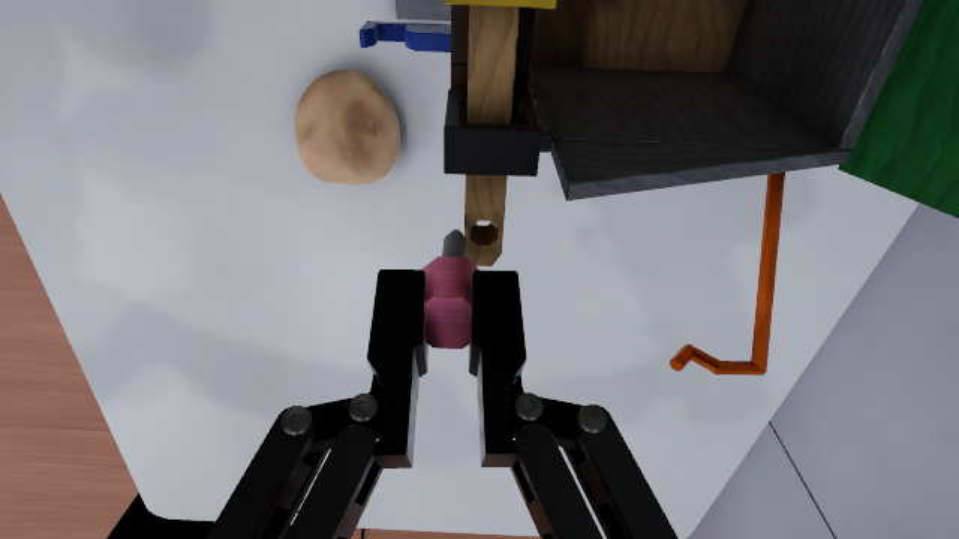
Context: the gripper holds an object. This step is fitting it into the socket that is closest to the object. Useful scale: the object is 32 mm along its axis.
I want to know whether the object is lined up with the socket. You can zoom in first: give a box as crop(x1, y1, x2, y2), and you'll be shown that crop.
crop(400, 170, 550, 320)
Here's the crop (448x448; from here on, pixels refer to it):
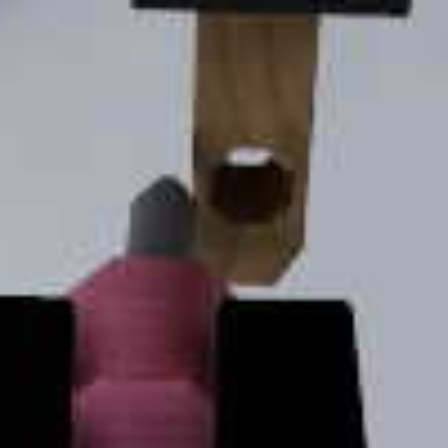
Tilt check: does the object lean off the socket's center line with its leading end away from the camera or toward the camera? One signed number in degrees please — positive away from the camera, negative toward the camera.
+0.6
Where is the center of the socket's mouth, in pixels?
(250, 186)
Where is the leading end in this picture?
(167, 186)
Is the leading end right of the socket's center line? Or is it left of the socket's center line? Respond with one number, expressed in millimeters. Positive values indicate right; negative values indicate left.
-6
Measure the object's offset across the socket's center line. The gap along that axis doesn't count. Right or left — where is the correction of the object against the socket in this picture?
Right
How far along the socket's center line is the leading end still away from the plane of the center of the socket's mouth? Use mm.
1 mm
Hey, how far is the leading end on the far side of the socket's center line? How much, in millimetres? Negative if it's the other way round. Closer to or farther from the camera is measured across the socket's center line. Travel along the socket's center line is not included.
-1
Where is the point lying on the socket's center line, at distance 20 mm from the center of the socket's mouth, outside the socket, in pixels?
(257, 342)
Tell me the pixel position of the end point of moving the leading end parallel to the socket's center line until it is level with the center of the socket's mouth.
(168, 178)
